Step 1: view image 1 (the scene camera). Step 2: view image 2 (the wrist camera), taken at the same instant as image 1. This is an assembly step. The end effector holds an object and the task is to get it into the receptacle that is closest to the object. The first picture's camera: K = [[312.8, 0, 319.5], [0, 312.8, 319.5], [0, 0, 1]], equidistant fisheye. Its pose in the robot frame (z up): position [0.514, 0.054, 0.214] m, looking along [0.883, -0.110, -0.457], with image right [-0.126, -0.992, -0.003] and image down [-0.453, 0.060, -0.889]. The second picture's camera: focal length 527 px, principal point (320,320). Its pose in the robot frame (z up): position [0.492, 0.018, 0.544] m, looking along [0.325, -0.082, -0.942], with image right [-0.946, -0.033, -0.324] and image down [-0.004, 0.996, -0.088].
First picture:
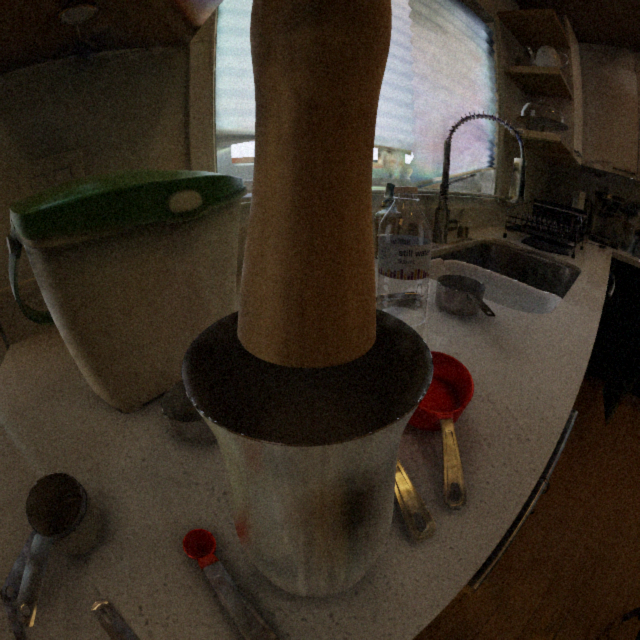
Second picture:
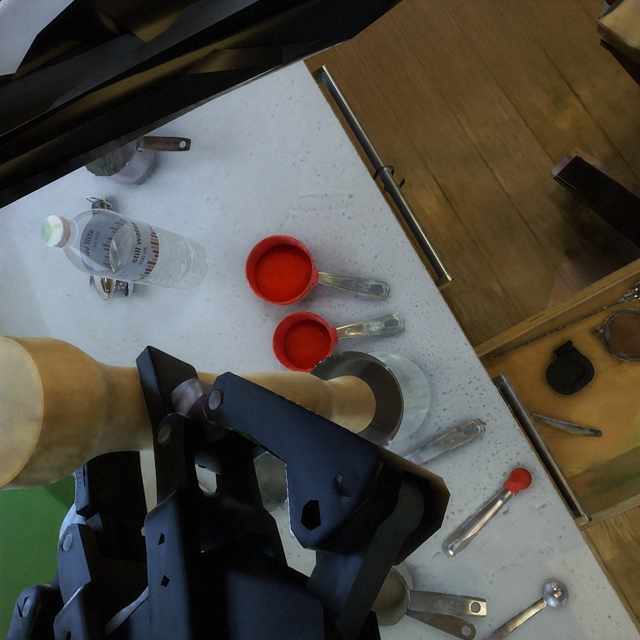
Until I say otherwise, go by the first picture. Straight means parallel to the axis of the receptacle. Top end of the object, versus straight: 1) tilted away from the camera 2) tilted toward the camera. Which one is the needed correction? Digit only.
2
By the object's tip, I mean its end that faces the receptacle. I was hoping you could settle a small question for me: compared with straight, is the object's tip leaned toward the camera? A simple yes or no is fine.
Yes
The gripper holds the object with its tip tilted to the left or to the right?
The tip is tilted to the left.
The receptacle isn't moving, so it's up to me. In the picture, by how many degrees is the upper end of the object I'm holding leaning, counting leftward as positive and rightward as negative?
-2.7°
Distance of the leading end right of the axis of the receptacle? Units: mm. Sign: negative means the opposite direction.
0
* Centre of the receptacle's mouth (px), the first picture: (306,350)
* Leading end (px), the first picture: (306,334)
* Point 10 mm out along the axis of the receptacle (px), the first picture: (306,322)
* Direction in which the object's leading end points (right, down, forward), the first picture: [-0.04, 0.91, 0.41]
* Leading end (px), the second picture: (348,404)
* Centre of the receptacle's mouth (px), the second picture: (350,404)
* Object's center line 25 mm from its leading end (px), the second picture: (337,404)
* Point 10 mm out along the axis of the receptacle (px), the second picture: (347,405)
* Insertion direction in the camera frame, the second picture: [0.32, 0.09, 0.94]
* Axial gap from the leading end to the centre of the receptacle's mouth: 6 mm
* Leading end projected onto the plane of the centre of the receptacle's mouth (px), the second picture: (350,404)
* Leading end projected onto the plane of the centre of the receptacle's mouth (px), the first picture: (307,349)
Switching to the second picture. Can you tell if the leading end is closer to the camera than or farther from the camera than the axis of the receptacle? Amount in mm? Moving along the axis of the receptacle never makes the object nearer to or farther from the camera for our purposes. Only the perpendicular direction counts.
0 mm
